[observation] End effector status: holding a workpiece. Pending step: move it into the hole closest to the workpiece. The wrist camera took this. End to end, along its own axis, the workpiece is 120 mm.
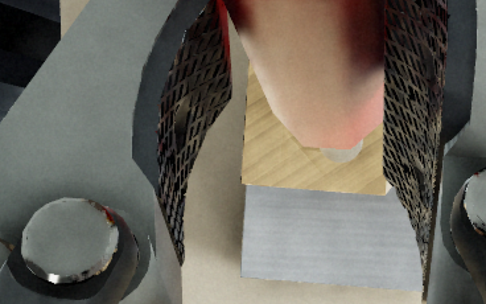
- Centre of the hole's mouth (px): (317, 117)
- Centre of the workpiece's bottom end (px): (340, 141)
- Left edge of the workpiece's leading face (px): (318, 141)
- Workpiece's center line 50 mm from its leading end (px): (328, 79)
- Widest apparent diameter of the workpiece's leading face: 44 px
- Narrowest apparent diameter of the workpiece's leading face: 43 px
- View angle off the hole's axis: 7 degrees
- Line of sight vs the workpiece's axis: 11 degrees
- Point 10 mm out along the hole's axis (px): (311, 117)
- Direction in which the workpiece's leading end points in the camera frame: [-0.04, 0.16, 0.99]
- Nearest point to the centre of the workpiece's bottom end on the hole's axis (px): (310, 118)
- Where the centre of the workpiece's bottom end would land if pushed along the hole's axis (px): (346, 139)
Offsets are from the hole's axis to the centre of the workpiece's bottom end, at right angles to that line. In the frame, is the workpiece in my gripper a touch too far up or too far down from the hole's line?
down
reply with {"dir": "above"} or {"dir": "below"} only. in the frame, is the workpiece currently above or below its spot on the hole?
{"dir": "below"}
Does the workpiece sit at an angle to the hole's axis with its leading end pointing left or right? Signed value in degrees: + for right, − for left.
-4
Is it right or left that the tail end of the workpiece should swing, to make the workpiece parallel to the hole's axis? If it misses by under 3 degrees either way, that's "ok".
Left
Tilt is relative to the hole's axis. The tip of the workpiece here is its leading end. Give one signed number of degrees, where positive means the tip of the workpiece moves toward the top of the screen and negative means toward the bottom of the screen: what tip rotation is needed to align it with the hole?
13
